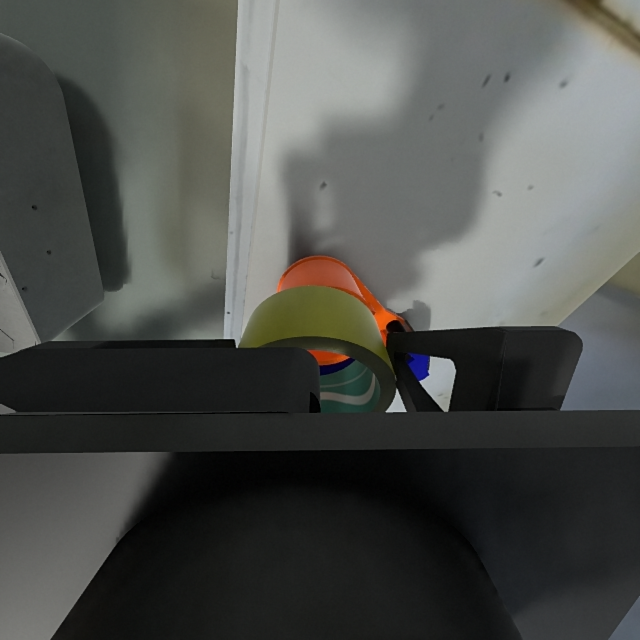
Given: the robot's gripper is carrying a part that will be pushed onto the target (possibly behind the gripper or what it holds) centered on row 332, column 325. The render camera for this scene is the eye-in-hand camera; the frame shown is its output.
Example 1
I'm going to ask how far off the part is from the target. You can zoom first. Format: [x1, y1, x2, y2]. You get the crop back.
[170, 240, 390, 460]
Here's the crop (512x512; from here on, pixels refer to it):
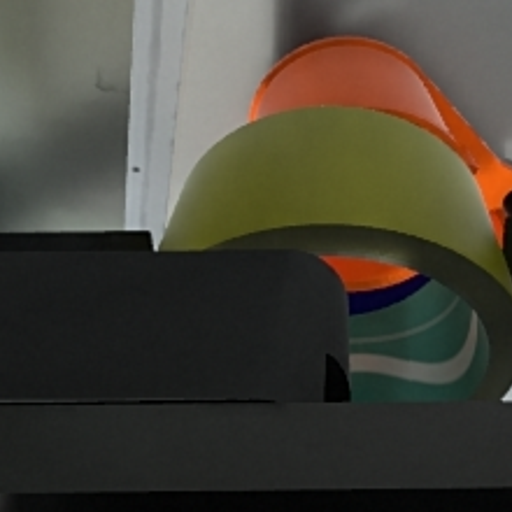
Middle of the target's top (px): (361,214)
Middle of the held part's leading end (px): (332,238)
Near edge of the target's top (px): (347,113)
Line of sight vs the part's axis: 43 degrees
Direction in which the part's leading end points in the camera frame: [-0.01, -0.61, 0.79]
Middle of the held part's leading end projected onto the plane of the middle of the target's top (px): (330,223)
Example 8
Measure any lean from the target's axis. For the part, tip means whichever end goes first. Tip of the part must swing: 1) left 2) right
1
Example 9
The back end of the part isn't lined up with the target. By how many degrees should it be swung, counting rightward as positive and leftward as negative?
+5°
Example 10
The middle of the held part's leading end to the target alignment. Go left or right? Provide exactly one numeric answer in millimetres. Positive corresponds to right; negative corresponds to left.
10
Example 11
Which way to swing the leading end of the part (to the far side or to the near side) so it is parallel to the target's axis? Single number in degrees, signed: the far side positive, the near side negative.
1
